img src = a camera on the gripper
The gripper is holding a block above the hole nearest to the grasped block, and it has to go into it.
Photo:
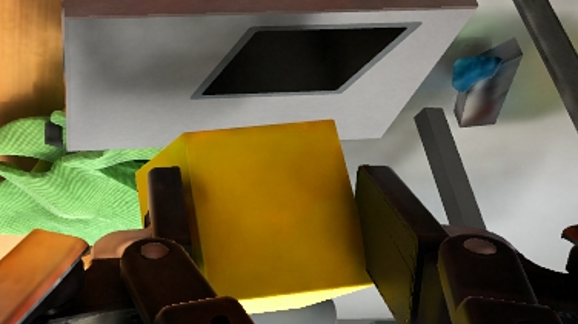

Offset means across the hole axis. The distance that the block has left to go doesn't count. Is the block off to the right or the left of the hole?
It's off to the left.
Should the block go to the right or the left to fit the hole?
It should go to the right.
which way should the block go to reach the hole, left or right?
right
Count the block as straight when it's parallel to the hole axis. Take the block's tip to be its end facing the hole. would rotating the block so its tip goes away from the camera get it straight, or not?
yes
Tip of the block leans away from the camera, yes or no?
No
